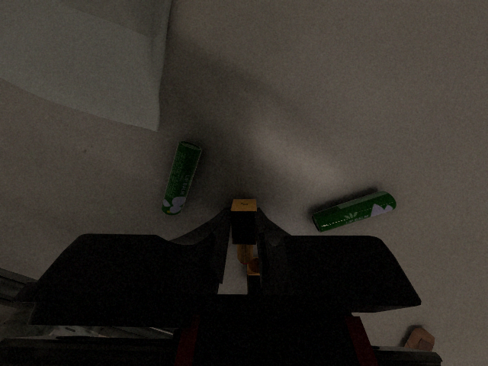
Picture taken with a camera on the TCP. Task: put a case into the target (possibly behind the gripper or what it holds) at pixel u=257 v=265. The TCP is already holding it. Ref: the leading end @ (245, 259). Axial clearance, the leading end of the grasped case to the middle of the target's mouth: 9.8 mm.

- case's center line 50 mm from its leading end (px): (244, 220)
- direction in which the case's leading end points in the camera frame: [0.02, 0.94, 0.35]
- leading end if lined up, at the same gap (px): (257, 258)
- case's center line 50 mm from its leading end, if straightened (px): (244, 220)
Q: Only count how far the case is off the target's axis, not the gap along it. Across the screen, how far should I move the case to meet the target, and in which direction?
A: 13.2 mm to the right
